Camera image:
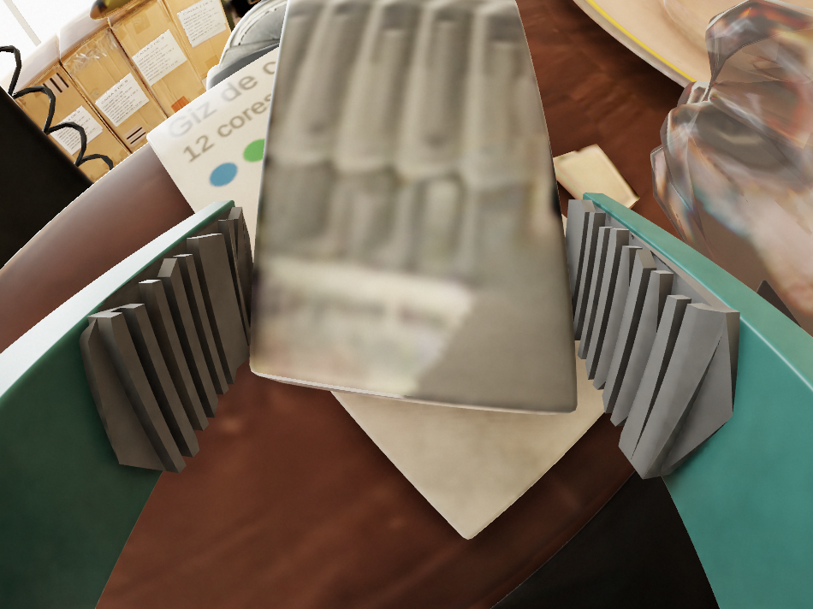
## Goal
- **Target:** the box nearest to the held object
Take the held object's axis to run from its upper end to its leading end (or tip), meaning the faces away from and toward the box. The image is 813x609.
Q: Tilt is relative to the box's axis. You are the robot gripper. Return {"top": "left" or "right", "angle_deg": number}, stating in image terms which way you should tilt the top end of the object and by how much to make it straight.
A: {"top": "right", "angle_deg": 2}

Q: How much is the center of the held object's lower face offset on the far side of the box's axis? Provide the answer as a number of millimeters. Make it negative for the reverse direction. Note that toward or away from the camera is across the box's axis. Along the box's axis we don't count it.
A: -13

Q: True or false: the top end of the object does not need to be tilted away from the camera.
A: False

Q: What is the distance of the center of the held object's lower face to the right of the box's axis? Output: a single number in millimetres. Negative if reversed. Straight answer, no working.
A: 12

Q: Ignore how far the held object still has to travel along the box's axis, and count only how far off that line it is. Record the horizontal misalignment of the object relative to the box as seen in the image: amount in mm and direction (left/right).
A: 12 mm right

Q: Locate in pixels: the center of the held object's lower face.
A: (409, 186)

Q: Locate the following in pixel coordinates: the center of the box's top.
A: (362, 202)

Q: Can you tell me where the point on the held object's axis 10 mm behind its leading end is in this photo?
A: (408, 165)

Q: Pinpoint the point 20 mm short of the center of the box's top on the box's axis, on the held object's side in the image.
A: (352, 159)

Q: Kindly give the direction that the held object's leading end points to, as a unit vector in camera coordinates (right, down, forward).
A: [0.07, 0.20, 0.98]

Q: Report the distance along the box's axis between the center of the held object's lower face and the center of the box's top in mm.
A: 24 mm

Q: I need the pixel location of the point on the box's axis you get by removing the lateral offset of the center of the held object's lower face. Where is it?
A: (350, 149)

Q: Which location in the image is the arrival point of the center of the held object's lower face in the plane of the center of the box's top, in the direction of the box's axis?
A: (412, 236)

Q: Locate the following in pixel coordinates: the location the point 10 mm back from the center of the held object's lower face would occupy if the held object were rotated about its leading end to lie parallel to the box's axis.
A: (408, 158)
